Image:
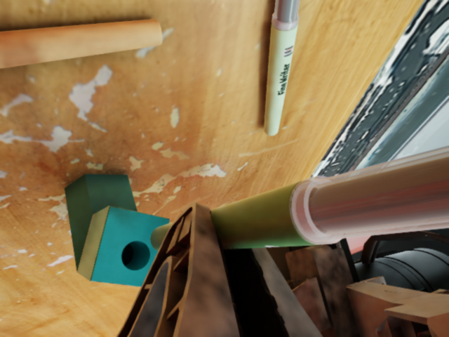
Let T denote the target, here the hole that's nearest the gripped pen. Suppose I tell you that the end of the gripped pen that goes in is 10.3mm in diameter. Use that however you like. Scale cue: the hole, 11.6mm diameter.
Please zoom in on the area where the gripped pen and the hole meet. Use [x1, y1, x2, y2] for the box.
[110, 190, 210, 290]
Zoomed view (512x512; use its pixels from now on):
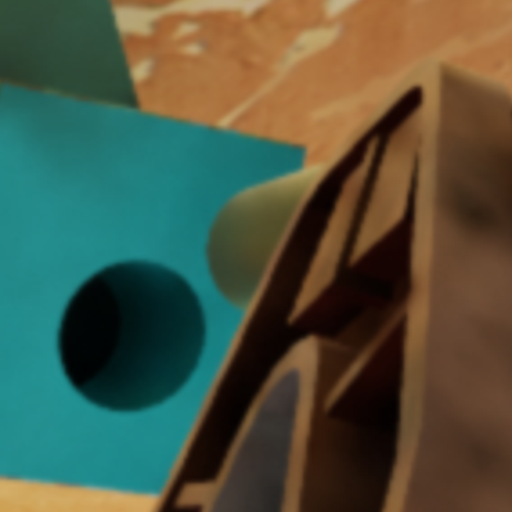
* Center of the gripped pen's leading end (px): (263, 250)
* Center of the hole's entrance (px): (133, 335)
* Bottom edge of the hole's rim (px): (126, 411)
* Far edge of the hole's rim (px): (205, 335)
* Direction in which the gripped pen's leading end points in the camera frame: [-0.51, 0.24, 0.83]

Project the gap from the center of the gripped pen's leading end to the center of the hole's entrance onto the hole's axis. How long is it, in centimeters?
Unclear from nearly end-on: roughly 1.2 to 2.7 cm. A side view would help.
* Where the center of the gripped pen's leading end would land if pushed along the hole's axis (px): (203, 253)
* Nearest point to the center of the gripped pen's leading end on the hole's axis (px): (187, 340)

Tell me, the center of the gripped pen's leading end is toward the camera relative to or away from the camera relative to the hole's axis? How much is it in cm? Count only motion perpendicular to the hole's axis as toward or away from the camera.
0.5 cm away

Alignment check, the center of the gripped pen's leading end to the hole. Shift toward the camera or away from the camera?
Toward
